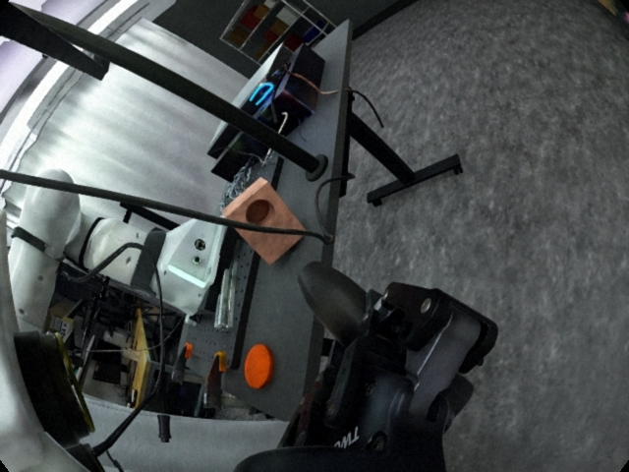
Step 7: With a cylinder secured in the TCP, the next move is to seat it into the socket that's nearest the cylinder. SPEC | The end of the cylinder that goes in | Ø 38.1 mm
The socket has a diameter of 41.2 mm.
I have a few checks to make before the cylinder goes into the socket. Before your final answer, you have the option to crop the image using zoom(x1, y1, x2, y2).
zoom(210, 160, 390, 340)
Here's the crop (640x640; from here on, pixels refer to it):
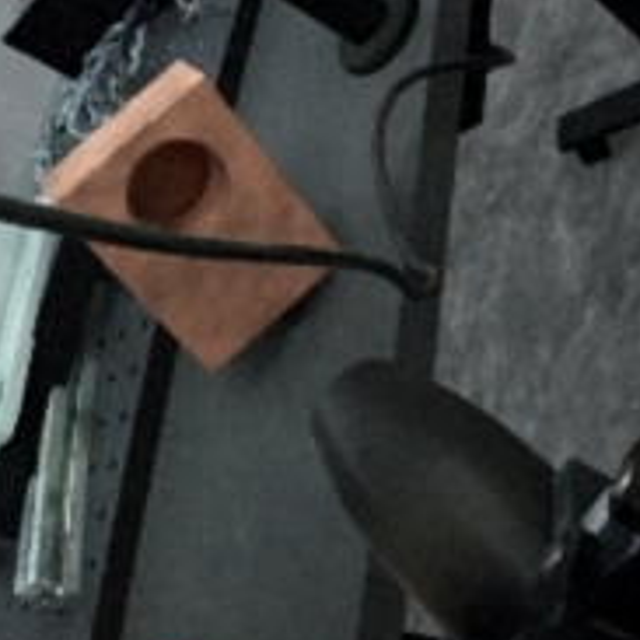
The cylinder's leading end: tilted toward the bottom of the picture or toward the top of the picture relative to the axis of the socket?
up
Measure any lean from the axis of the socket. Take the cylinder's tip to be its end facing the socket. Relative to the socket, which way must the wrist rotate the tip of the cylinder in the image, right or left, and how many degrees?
Right, 13 degrees
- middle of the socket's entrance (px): (178, 192)
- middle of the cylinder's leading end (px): (349, 399)
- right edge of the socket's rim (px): (231, 184)
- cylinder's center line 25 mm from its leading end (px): (418, 469)
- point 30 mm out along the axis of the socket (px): (200, 215)
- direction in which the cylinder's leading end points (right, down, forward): [-0.60, -0.53, 0.60]
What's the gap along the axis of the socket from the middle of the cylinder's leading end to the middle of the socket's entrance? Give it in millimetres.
Hard to tell from this far: probably 151 to 188 mm. A closer look would settle it.
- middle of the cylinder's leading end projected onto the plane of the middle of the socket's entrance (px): (172, 197)
